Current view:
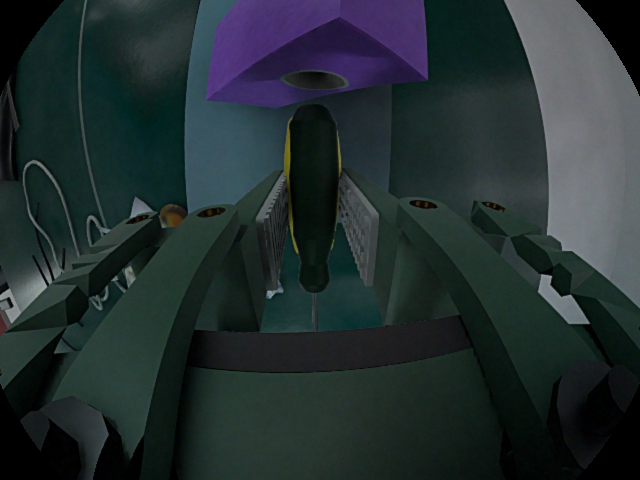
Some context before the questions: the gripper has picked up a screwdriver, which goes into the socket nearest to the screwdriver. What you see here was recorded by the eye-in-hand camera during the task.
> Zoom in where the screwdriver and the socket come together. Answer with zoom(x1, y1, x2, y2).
zoom(220, 50, 500, 330)
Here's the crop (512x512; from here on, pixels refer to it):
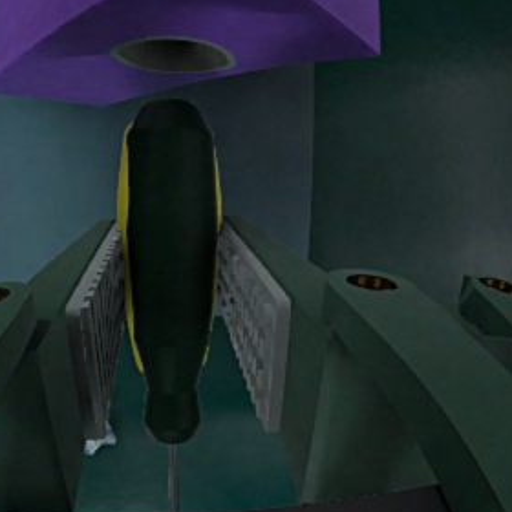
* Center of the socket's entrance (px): [174, 57]
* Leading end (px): [169, 100]
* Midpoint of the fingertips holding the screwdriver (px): [170, 260]
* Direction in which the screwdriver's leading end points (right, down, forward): [0.00, -0.97, -0.26]
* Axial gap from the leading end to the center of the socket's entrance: 12.5 mm
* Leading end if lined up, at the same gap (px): [171, 100]
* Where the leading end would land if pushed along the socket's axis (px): [172, 57]
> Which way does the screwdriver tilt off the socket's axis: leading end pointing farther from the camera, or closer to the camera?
Farther
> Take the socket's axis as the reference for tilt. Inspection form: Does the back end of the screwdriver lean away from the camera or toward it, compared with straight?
The back end leans 4° toward the camera.
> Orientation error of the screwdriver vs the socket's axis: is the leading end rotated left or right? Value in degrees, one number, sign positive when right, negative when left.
-3
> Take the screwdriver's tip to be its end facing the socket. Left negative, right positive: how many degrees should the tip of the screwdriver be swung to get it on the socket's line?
3°
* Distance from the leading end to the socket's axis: 0.8 mm
